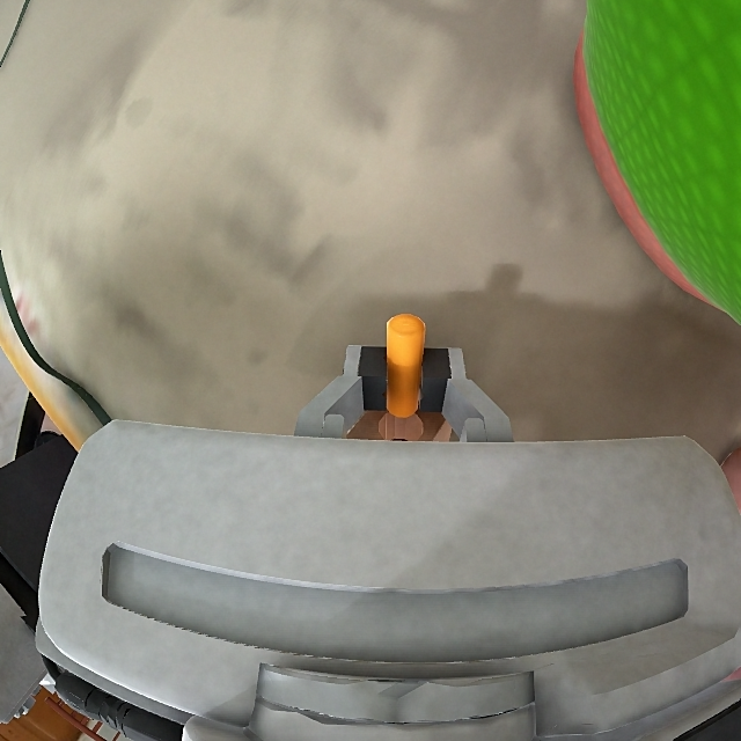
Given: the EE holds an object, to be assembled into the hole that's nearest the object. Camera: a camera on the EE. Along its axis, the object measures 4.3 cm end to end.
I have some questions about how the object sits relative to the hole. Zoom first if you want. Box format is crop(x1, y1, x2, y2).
crop(310, 300, 500, 490)
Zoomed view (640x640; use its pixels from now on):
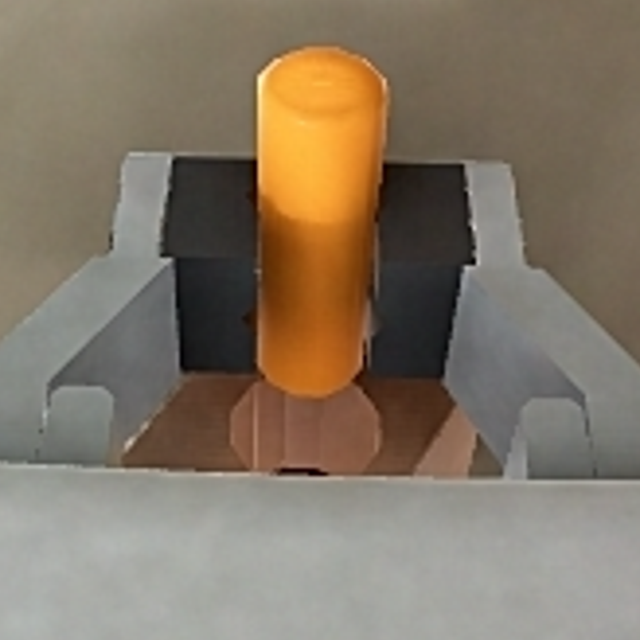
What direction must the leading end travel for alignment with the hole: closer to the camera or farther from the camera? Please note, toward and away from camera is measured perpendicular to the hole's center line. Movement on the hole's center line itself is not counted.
Closer
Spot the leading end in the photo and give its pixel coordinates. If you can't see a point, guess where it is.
(309, 360)
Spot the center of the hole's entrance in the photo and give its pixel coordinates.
(305, 428)
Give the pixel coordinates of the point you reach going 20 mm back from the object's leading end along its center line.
(315, 246)
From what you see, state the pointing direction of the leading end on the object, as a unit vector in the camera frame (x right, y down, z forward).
[0.03, 0.69, 0.72]
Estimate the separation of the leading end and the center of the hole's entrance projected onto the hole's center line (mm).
2.1
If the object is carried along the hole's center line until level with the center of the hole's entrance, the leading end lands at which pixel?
(308, 371)
